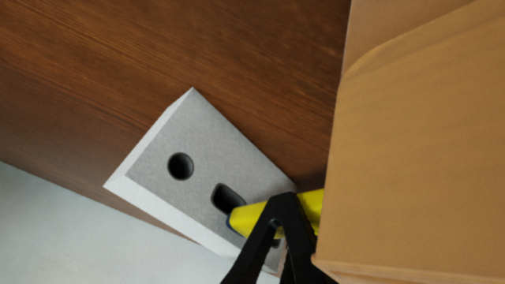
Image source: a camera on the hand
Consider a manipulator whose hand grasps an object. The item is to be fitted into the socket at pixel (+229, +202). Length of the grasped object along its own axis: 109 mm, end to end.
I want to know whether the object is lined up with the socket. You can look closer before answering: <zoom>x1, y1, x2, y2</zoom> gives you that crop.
<zoom>190, 144, 330, 284</zoom>
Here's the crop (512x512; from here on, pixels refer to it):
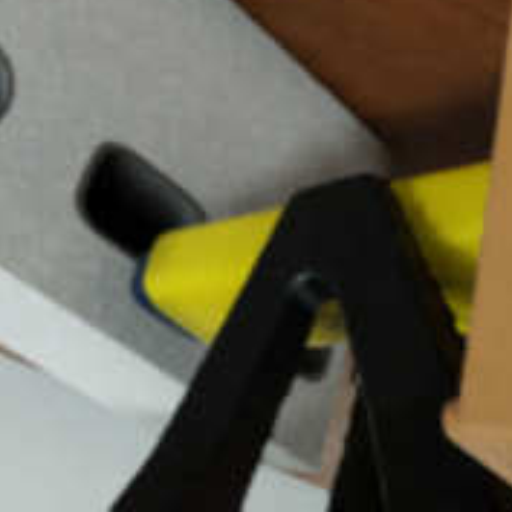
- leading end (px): (167, 297)
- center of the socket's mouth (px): (145, 212)
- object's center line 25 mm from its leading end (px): (283, 280)
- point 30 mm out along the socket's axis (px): (266, 195)
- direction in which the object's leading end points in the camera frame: [-0.74, 0.32, 0.59]
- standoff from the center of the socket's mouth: 4.6 mm
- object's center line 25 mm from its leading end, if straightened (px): (274, 294)
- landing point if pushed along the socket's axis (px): (150, 298)

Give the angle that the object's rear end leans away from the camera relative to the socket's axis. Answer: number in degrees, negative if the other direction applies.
5.5

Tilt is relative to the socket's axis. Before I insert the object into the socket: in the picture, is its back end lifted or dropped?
Lifted
